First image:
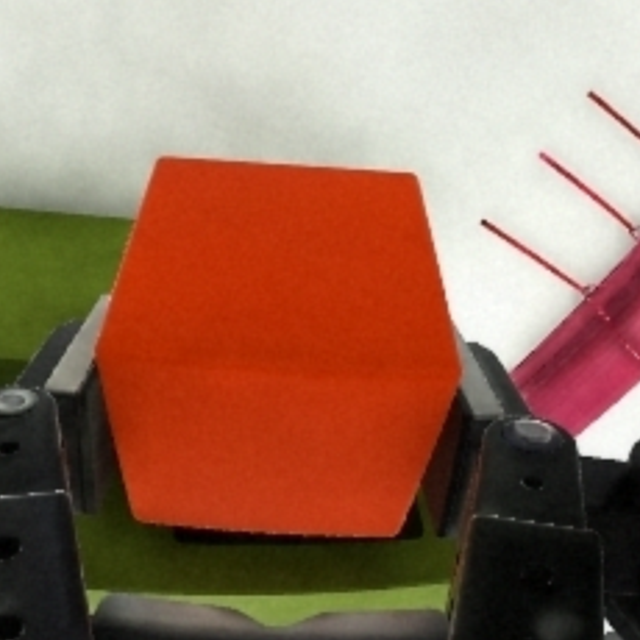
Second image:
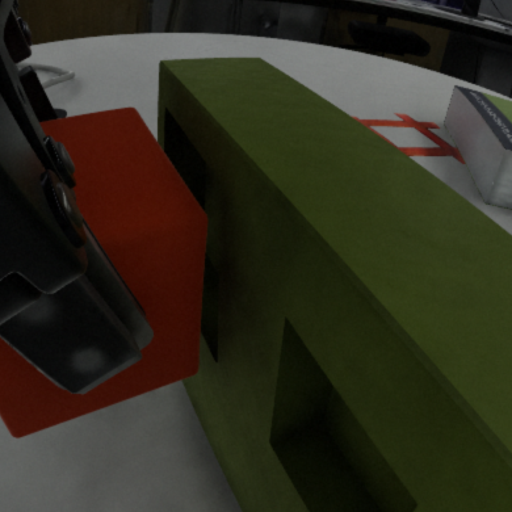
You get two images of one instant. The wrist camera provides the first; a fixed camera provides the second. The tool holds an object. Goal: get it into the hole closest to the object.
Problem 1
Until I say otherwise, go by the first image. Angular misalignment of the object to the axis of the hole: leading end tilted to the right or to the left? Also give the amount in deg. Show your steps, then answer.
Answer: Leading end at [270, 429]
30 mm back along its center line: [278, 331]
If it were straight, that would be at [296, 331]
The difference has a component of 17.2 px to the left
At about 5.72 px/mm, that's 17.2 / 5.72 = 3.0 mm
Its tail end leans asin(3.0 / 30) = 6° that way, so its leading end points to the right
Answer: Right, 6 deg
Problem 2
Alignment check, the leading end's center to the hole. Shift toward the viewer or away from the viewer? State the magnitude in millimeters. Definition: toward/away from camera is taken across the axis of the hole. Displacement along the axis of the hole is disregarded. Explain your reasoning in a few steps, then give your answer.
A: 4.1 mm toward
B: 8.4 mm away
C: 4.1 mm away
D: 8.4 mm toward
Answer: The first image: leading end at [270, 429], hole at [291, 440]
The second image: leading end at [164, 238], hole at [186, 229]
Let g be the gap along the axis, d the offset away from the first image's camera, and s the offset to the right in the first image
s ≈ -4.8 mm
In the first image it looks 1.0 mm out along the axis: 0.59 g + 0.81 d + 0.02 s = 1.0
In the second image it looks 5.9 mm out along the axis: 0.97 g + 0.18 d + 0.14 s = 5.9
Solving: g = 7.5 mm, d = -4.1 mm
Answer: C
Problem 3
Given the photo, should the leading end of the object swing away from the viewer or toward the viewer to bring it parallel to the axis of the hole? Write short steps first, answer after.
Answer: If it were straight, the object would be seen about 36° from end-on
It's seen about 35° from end-on
Its tail end leans 36 - 35 = 1° toward the viewer, so its leading end points away from the viewer
Answer: Toward
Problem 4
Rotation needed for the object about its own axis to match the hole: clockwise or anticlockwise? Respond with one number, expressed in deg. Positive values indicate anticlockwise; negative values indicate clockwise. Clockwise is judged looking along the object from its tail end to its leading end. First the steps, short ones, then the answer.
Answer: Across its leading end, its midline runs from [151, 420] to [390, 434]
Matched to the hole, that would run from [150, 431] to [388, 423]
So it's rolled about 7° clockwise
Answer: 7
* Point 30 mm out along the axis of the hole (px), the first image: [318, 350]
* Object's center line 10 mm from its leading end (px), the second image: [125, 248]
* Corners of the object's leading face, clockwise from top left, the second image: [136, 103], [212, 215], [201, 375], [136, 252]
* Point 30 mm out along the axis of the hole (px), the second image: [73, 251]
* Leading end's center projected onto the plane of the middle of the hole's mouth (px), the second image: [193, 233]
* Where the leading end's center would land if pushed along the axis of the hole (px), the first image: [265, 449]
